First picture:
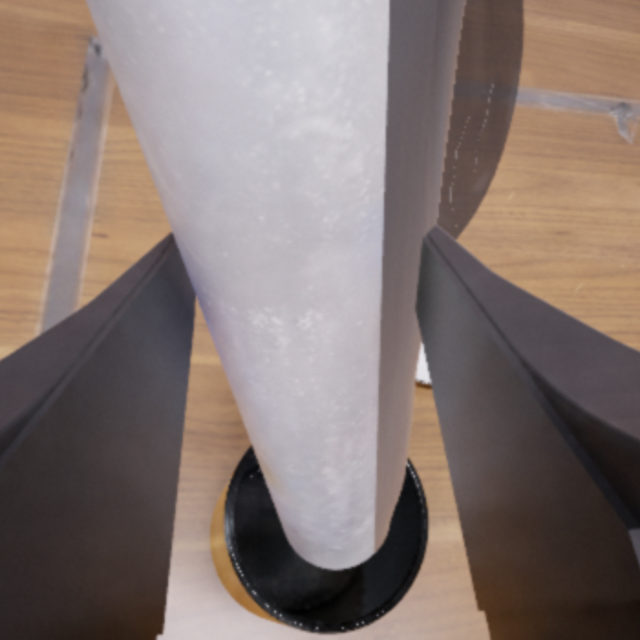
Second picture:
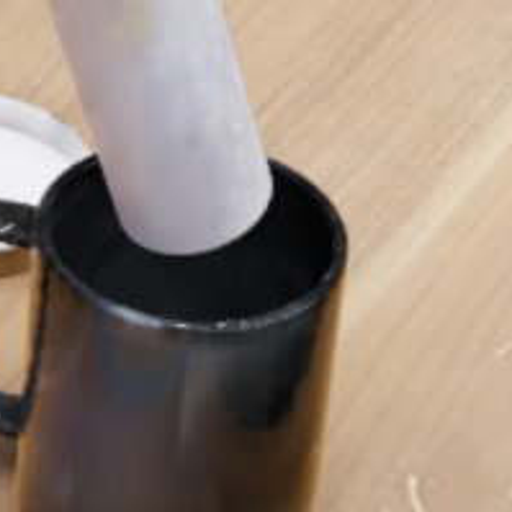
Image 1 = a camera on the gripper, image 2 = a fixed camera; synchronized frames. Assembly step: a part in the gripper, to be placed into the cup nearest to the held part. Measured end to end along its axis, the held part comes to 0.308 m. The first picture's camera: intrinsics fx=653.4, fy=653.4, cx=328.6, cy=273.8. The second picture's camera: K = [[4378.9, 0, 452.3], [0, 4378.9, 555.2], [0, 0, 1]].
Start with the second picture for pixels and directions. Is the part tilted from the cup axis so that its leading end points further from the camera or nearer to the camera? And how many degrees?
9° further

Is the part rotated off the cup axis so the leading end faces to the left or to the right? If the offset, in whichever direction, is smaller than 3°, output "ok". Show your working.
Leading end at x=195, y=199
50 mm back along its center line: x=157, y=73
If it were straight, that would be at x=209, y=57
The difference has a component of 50.7 px to the left
At about 3.57 px/mm, that's 50.7 / 3.57 = 14.2 mm
Its back end leans asin(14.2 / 50) = 16° that way, so its leading end points to the right
Answer: right
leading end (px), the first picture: x=336, y=512
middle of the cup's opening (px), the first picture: x=330, y=514
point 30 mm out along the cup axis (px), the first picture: x=347, y=506
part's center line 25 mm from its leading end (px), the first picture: x=334, y=493
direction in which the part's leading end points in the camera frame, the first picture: [0.04, 0.59, 0.80]
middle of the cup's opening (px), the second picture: x=192, y=229
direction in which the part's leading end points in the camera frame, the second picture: [0.17, 0.65, 0.74]
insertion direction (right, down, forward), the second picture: [-0.12, 0.75, 0.65]
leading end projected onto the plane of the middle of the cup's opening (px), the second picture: x=192, y=229
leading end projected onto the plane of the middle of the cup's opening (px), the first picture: x=330, y=514

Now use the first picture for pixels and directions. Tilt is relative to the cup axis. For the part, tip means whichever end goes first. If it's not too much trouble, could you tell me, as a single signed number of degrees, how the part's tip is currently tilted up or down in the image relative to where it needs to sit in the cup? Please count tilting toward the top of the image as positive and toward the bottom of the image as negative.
-11°

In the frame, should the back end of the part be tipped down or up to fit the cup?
down
